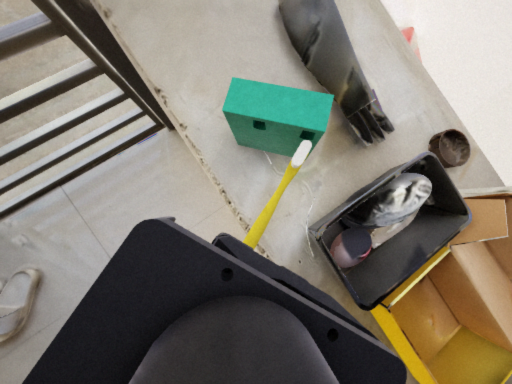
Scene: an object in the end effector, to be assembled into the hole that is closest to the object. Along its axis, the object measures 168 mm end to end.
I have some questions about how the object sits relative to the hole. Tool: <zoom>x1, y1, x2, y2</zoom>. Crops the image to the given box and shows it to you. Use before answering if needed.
<zoom>240, 90, 340, 190</zoom>
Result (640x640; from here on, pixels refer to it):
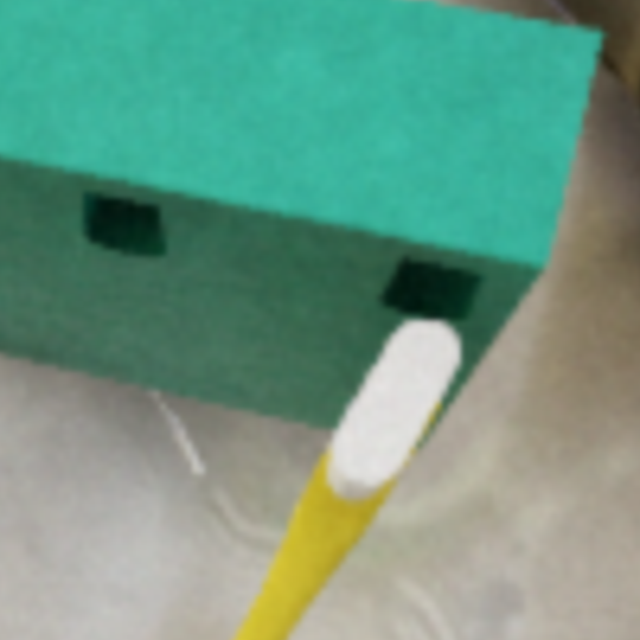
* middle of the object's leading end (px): (430, 344)
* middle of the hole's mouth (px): (431, 292)
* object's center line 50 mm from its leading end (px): (279, 603)
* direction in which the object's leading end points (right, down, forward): [0.52, -0.84, 0.19]
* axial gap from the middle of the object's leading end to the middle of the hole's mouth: 8 mm
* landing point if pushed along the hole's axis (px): (441, 300)
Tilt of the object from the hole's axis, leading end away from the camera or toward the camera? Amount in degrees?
away, 9 deg
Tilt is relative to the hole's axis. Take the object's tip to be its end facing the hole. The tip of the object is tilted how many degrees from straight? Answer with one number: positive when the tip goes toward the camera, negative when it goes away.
-9°
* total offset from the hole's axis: 3 mm
